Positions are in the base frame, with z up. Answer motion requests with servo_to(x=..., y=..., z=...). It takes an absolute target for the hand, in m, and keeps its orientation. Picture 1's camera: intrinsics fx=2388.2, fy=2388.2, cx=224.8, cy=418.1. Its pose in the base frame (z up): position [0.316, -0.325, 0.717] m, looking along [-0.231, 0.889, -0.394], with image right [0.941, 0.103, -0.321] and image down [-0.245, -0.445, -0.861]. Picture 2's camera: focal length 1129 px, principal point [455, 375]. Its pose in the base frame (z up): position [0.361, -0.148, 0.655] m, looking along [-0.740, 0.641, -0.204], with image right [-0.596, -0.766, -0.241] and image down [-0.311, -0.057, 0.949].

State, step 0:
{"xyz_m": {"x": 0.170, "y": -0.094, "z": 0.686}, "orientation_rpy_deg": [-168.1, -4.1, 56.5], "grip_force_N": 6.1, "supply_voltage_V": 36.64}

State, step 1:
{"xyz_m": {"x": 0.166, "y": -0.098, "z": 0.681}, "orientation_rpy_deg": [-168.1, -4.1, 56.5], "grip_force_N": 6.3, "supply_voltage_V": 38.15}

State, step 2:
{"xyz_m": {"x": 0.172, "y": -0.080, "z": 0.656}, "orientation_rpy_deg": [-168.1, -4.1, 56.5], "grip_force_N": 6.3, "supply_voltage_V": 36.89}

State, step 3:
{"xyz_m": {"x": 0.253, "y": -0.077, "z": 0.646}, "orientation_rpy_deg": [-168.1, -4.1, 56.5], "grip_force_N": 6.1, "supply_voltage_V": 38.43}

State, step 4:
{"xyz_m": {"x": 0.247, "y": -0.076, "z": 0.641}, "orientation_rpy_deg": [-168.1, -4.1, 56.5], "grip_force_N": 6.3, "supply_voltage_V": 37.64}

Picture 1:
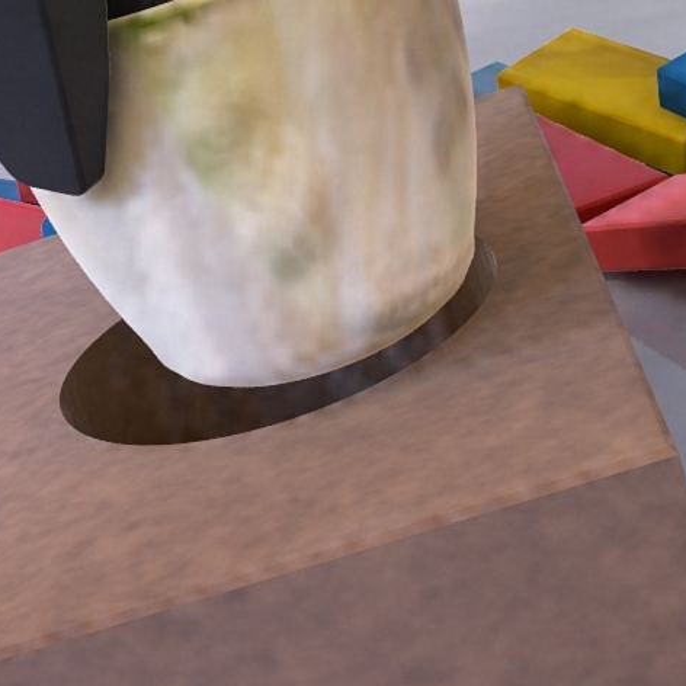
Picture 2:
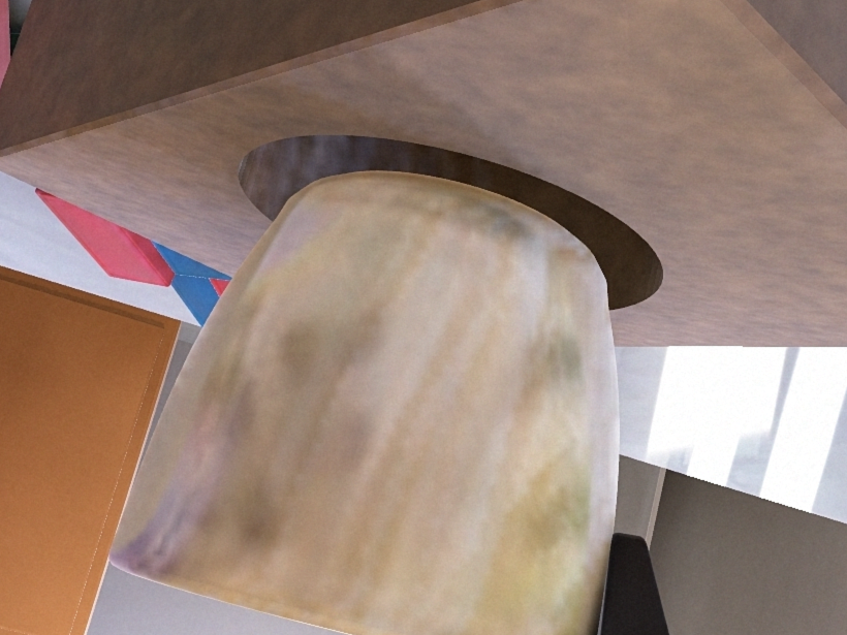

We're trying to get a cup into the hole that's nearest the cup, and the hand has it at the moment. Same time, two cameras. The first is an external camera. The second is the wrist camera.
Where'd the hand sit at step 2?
{"x": 0.172, "y": -0.080, "z": 0.656}
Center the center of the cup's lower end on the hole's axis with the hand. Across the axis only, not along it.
servo_to(x=0.239, y=-0.069, z=0.641)
